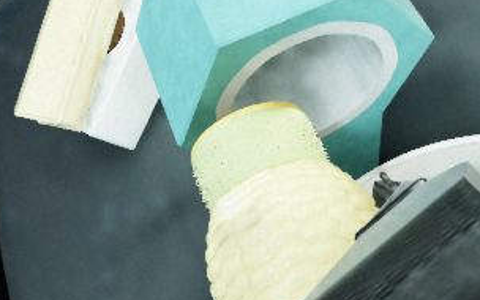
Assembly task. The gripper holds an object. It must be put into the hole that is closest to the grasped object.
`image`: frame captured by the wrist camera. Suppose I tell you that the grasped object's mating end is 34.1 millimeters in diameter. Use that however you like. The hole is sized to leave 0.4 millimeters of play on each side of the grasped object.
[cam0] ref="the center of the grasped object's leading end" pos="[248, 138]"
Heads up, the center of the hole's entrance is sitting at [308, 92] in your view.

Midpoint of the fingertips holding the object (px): [320, 275]
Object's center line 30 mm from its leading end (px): [307, 272]
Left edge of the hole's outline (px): [234, 128]
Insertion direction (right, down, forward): [-0.36, -0.78, 0.51]
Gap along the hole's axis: 6.5 mm
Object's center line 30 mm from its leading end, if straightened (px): [306, 269]
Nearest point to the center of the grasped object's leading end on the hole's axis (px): [321, 115]
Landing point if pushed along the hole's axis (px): [237, 113]

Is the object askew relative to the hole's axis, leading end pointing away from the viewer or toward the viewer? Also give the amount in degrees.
Toward, 3°

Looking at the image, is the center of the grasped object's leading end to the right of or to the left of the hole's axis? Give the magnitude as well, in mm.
Left, 15.4 mm

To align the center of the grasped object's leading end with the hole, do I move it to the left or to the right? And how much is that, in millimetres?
Right, 15.4 mm

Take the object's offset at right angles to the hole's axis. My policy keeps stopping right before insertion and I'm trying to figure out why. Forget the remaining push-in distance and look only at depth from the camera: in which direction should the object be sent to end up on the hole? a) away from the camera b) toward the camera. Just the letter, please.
a
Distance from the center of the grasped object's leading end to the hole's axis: 16.0 mm
